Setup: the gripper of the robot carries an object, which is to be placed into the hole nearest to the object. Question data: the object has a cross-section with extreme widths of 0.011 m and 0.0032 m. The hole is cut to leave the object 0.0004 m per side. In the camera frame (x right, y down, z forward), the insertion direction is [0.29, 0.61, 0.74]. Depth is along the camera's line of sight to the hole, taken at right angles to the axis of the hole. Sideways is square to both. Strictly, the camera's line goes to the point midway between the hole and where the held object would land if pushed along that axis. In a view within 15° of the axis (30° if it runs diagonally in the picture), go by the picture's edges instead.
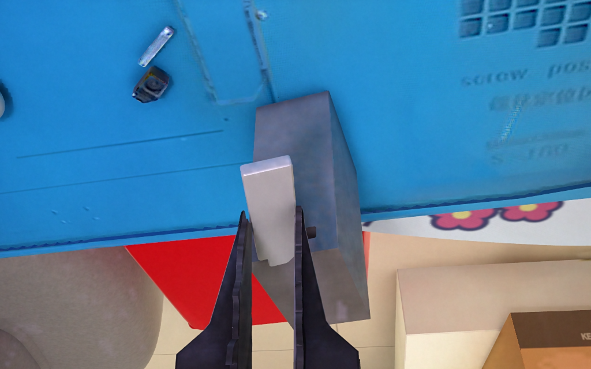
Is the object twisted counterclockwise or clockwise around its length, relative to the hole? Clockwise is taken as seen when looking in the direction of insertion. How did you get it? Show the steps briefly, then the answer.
Across its leading end, its midline runs from (268, 262) to (291, 257)
Matched to the hole, that would run from (268, 260) to (291, 259)
So it's rolled about 14° counterclockwise
Final answer: counterclockwise
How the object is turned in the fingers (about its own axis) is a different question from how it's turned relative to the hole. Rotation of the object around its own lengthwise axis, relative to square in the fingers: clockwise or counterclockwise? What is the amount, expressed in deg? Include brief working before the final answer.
Across its leading end, its midline runs from (268, 262) to (291, 257)
Square in the fingers, that would run from (268, 260) to (291, 259)
So it's rolled about 15° counterclockwise
Final answer: counterclockwise, 15°
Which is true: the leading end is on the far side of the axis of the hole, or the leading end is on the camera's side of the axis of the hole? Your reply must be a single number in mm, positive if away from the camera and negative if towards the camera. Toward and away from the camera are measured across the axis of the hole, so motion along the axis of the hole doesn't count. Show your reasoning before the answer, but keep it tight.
Leading end at (280, 260), hole at (295, 235)
Gap along the axis ≈ 3.9 mm
Pushed straight in, it lands at (284, 267)
Its miss has a component of 21.9 px towards the camera
Scale that way ≈ 2.93 px/mm
Offset = 21.9 / 2.93 = 7.5 mm
Final answer: -7.5
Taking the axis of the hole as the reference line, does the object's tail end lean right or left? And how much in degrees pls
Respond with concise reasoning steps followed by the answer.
Leading end at (280, 260)
30 mm back along its center line: (269, 187)
If it were straight, that would be at (237, 192)
The difference has a component of 30.0 px right
At about 4.47 px/mm, that's 30.0 / 4.47 = 6.7 mm
Its tail end leans asin(6.7 / 30) = 13° that way, so its leading end points left
Final answer: right, 13°
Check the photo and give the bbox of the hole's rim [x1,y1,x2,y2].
[275, 225, 316, 244]
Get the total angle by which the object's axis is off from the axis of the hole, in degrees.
14°
